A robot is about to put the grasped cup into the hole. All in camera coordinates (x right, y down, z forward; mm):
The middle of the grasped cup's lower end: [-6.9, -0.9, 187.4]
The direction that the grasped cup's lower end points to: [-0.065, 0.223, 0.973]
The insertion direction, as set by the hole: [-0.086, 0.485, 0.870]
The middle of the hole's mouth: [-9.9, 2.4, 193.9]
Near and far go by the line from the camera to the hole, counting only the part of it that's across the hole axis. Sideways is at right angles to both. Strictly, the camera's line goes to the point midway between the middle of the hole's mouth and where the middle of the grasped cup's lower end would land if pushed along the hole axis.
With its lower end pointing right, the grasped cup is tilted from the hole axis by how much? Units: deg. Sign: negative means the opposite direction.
0
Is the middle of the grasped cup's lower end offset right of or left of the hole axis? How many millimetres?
2 mm right
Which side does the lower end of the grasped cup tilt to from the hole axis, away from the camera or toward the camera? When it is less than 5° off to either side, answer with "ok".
Away
